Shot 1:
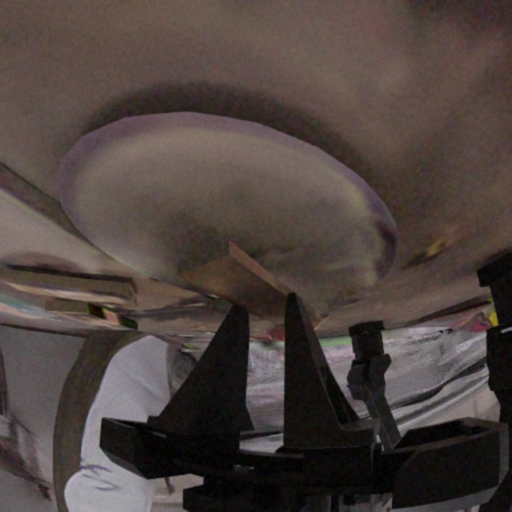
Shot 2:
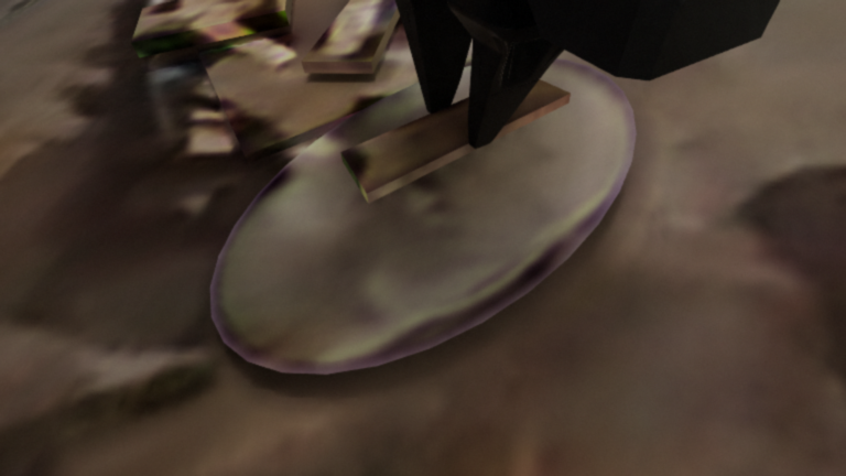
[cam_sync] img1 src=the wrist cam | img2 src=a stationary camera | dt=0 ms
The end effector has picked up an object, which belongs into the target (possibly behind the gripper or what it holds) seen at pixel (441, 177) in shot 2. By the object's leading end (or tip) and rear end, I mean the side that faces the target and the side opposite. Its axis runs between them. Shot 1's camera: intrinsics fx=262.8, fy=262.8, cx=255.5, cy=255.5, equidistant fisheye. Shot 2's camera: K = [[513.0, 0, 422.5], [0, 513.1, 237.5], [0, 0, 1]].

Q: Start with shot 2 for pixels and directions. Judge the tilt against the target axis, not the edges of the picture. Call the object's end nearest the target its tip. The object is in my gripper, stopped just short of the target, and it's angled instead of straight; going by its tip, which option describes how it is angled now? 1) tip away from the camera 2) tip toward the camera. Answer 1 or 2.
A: 2
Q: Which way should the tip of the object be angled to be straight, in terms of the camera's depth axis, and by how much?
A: Away from the camera, 2°
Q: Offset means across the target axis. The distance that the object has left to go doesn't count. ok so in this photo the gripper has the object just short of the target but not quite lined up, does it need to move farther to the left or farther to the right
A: farther to the left
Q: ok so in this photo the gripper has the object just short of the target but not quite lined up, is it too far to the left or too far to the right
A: too far to the right
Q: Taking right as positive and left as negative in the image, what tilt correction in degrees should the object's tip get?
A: 3°
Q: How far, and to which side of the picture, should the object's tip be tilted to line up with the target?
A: 3° to the right
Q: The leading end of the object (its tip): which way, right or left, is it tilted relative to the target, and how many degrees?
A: Left, 3°
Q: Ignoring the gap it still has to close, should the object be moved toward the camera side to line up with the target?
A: Yes
